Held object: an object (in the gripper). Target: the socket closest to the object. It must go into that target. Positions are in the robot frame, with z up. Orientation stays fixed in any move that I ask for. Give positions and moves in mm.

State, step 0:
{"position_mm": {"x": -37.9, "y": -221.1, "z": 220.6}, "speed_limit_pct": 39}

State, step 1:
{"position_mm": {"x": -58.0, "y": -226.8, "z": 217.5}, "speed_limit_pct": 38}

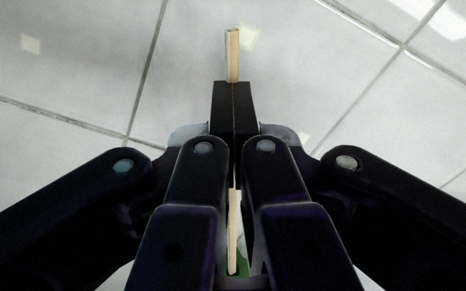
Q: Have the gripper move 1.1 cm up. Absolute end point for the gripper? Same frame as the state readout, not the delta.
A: {"x": -58.0, "y": -226.8, "z": 228.5}
